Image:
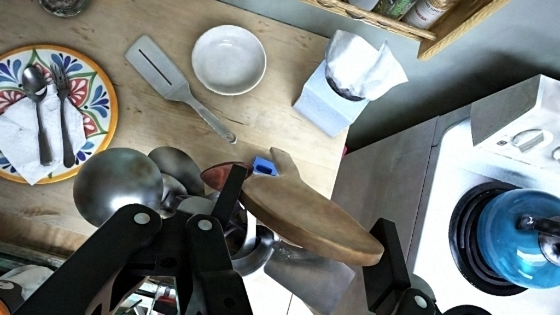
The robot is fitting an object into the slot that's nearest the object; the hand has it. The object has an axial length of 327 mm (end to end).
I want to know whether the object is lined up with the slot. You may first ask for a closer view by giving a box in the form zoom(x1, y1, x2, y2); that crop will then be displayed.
zoom(220, 90, 320, 190)
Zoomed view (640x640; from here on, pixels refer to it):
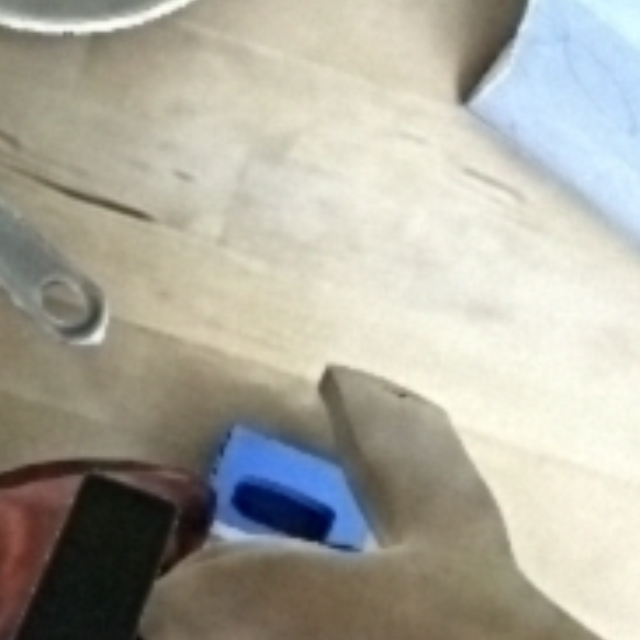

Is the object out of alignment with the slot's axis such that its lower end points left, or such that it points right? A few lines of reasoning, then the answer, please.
Lower end at (381, 398)
50 mm back along its center line: (395, 426)
If it were straight, that would be at (419, 357)
The difference has a component of 22.0 px left
At about 5.56 px/mm, that's 22.0 / 5.56 = 4.0 mm
Its top leans asin(4.0 / 50) = 5° that way, so its lower end points right
=> right

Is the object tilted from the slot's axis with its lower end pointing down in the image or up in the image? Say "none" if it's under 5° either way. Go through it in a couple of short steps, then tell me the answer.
Lower end at (381, 398)
50 mm back along its center line: (395, 426)
If it were straight, that would be at (419, 357)
The difference has a component of 67.8 px down in the image
At about 5.59 px/mm, that's 67.8 / 5.59 = 12.1 mm
Its top leans asin(12.1 / 50) = 14° that way, so its lower end points up in the image
=> up

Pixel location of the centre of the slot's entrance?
(283, 508)

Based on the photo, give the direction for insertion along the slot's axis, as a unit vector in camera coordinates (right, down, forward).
[-0.13, 0.13, 0.98]

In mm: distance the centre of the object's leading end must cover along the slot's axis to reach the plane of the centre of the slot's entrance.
Hard to tell when looking along the axis: probably 201 to 269 mm. A look from the side would settle it.

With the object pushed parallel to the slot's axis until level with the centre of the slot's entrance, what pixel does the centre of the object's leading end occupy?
(281, 507)
